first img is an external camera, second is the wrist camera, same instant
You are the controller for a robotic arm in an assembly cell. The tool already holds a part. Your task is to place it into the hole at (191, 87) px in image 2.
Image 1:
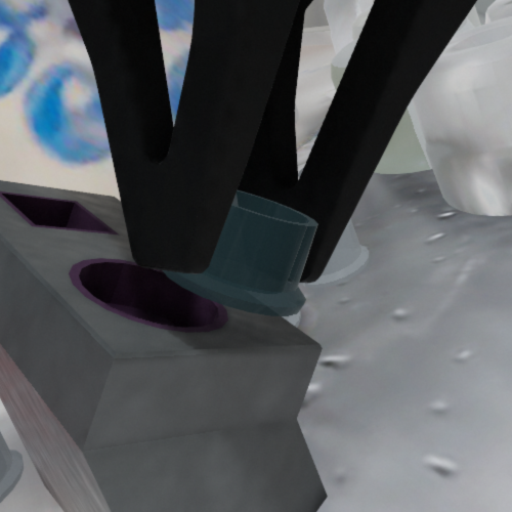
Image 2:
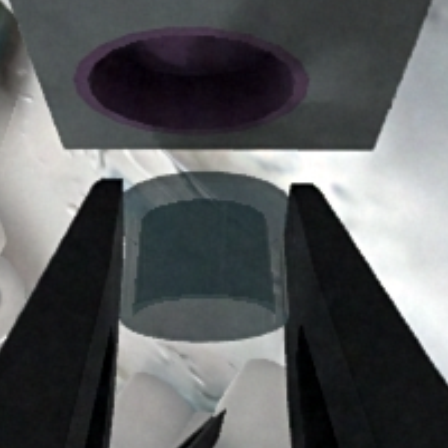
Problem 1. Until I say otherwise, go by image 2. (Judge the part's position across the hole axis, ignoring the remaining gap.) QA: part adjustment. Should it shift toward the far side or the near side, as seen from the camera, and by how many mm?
Near side, 15.7 mm
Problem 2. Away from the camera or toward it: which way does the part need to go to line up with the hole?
toward
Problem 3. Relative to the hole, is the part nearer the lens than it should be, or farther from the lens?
Farther
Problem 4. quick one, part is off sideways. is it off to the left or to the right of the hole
to the right
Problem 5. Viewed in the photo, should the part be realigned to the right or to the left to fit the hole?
Left
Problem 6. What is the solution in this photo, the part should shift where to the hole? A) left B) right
A
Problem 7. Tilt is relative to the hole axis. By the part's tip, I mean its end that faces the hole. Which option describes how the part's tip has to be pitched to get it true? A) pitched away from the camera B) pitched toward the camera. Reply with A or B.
B
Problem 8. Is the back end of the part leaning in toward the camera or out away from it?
toward
